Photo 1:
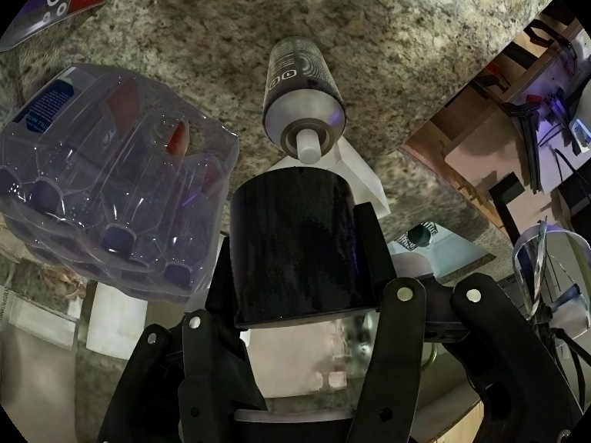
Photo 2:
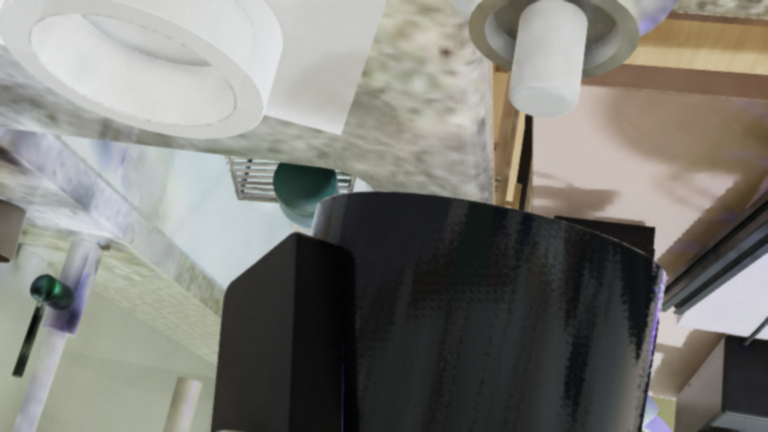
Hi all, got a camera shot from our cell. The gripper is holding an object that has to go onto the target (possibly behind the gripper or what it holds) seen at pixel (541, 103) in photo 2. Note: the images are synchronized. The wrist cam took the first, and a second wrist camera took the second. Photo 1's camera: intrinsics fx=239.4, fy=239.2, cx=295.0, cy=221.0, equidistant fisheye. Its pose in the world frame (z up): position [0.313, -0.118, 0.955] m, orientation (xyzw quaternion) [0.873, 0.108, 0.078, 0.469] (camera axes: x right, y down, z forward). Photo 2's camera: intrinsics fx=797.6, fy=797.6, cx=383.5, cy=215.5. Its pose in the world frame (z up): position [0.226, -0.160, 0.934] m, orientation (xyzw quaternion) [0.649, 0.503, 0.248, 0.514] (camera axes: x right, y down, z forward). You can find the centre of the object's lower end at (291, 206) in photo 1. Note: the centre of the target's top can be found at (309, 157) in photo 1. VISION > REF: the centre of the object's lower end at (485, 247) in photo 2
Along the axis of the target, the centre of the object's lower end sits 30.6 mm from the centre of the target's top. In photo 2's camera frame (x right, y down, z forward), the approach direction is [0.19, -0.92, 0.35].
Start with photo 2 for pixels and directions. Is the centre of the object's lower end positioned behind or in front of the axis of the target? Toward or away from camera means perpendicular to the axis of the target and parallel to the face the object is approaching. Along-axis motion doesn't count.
In front

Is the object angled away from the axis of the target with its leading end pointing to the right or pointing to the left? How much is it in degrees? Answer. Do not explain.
2.4° right

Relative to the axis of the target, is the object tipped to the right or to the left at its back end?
Left

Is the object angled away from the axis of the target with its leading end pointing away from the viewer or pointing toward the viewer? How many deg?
7.6° toward

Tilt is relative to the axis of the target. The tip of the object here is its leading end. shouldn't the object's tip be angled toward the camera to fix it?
no
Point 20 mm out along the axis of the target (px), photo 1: (312, 186)
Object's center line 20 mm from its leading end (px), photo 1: (297, 250)
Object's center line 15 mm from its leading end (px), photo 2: (465, 346)
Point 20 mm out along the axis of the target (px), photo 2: (526, 209)
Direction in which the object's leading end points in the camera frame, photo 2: [0.22, -0.95, 0.22]
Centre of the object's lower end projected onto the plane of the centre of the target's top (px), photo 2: (513, 74)
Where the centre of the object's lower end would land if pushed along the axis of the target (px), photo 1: (290, 158)
